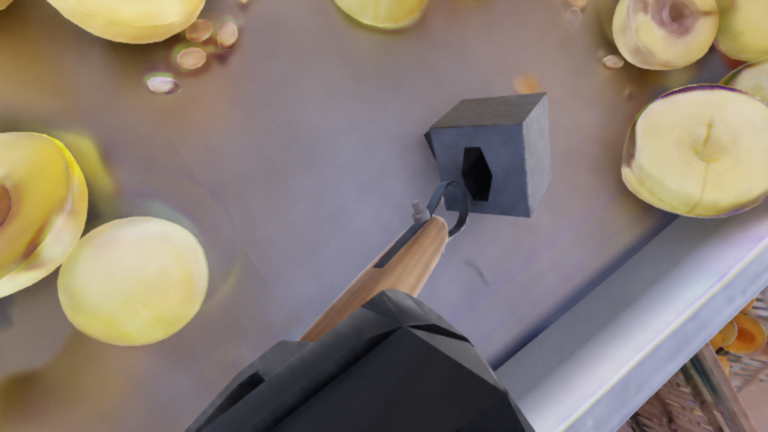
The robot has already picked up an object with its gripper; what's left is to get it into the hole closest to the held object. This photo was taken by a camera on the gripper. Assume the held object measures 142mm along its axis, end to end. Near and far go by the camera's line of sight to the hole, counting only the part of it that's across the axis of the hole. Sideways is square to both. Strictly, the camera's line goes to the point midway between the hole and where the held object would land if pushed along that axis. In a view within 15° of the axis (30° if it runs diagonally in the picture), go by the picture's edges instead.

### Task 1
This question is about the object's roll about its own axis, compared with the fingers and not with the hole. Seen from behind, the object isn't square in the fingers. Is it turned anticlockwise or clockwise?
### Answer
clockwise
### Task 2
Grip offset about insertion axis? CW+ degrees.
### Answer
+13°
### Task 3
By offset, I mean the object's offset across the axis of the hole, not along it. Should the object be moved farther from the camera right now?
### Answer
No
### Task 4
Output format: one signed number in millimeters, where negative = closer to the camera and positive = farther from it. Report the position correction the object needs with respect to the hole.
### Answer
-8.5
